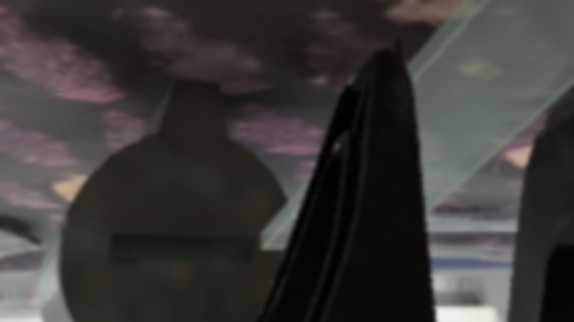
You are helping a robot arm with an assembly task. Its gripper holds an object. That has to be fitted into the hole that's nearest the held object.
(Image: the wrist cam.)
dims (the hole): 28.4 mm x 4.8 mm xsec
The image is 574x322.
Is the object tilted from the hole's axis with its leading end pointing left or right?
Left
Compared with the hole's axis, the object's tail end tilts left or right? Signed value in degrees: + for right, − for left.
+1.9
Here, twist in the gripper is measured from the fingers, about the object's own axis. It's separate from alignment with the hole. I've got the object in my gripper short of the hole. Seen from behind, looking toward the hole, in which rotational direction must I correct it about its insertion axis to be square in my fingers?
Clockwise
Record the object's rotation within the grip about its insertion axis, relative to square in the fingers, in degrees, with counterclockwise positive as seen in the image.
+11.5°
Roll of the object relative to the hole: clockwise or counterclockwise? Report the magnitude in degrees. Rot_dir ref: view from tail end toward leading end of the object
Counterclockwise, 3.3°
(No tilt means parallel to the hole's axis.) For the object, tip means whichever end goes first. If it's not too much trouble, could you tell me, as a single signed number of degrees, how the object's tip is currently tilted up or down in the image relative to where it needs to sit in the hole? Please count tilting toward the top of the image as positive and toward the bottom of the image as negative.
-10.6°
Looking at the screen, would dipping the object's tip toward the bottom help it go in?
No
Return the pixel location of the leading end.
x=327, y=240
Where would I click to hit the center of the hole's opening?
x=183, y=248
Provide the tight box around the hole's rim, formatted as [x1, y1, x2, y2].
[108, 233, 254, 262]
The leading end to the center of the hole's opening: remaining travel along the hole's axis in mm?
Can't tell exactly from nearly end-on: probably 2 to 24 mm. A side view would help.
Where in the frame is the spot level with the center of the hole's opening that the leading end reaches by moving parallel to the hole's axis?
x=297, y=256
